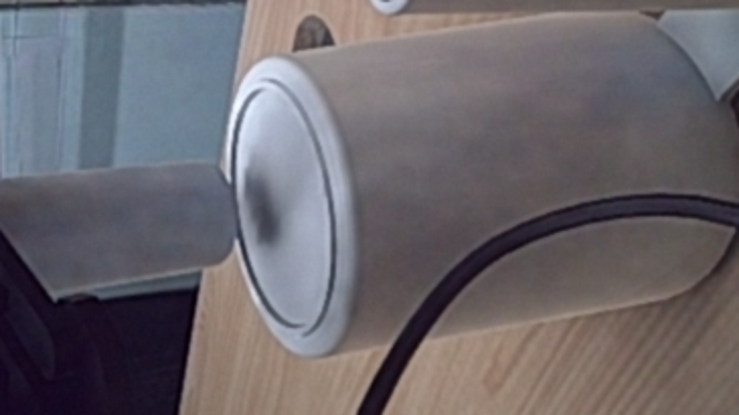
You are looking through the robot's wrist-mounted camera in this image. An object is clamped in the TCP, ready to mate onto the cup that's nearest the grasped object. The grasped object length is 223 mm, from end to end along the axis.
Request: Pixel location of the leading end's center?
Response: (213,212)

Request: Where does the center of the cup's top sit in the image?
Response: (278,205)

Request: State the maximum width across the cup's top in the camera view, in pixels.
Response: 304 px

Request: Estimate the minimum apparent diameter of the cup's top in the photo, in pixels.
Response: 118 px

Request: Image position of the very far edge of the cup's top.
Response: (229,212)

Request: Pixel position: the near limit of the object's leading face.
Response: (239,208)

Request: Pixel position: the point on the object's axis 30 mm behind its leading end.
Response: (87,228)

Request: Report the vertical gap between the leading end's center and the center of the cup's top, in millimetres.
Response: 11 mm

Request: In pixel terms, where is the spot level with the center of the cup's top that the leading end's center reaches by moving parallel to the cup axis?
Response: (256,206)

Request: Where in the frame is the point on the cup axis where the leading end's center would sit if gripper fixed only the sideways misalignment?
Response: (232,211)

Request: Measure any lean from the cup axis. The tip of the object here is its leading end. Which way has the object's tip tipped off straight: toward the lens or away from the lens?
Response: Away from the lens, by 10.2°.

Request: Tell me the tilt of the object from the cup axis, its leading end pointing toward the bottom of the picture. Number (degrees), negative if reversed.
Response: 0.5

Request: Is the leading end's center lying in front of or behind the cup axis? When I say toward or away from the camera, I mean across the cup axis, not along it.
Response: Behind

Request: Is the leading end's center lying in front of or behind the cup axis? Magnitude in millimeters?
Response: Behind, 13 mm
